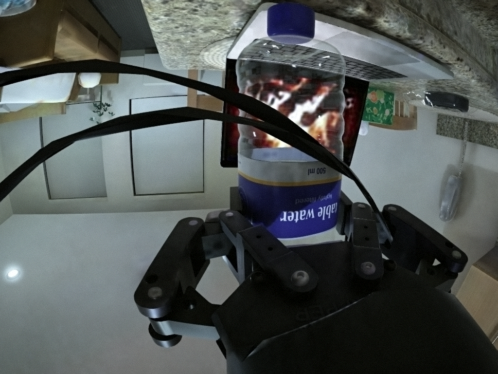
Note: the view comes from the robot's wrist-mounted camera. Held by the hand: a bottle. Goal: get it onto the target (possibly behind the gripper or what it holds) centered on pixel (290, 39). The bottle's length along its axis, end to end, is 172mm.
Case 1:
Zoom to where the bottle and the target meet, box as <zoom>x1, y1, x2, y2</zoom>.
<zoom>170, 0, 400, 230</zoom>
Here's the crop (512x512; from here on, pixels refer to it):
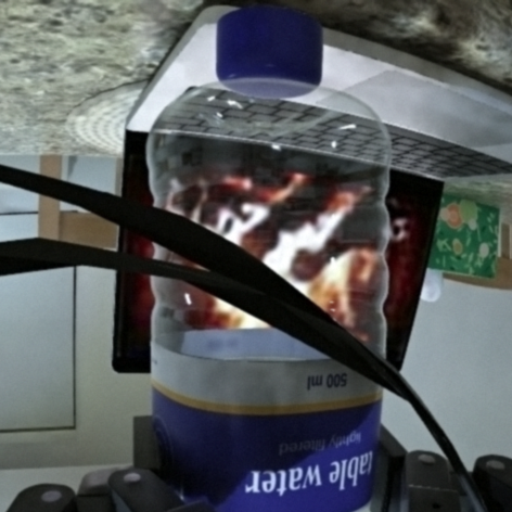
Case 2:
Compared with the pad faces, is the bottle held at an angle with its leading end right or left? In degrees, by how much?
Right, 0.7°
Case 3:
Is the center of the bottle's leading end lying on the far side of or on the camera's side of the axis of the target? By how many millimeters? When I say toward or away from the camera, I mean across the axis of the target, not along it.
Camera's side, 8.6 mm
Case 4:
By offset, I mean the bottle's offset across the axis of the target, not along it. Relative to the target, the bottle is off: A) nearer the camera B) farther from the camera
A
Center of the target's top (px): (268, 88)
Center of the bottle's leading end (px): (264, 105)
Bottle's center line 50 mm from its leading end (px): (266, 283)
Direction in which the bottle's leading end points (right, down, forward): [-0.01, -0.96, -0.28]
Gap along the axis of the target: 8.1 mm
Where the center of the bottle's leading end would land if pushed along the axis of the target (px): (265, 78)
